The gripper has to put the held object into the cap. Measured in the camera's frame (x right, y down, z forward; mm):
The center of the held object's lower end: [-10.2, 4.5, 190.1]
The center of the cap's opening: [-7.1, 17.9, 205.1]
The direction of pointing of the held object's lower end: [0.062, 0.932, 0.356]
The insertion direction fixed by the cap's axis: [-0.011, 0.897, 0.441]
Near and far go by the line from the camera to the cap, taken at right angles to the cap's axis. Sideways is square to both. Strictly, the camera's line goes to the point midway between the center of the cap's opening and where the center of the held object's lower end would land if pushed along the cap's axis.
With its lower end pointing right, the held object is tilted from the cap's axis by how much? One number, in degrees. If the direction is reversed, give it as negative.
+4
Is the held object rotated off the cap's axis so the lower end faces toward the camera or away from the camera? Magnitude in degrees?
toward, 5 degrees
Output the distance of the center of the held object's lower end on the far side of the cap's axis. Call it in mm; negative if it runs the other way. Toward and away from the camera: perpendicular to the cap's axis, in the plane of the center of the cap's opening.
-7.4
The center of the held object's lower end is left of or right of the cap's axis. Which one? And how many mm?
left, 3.7 mm
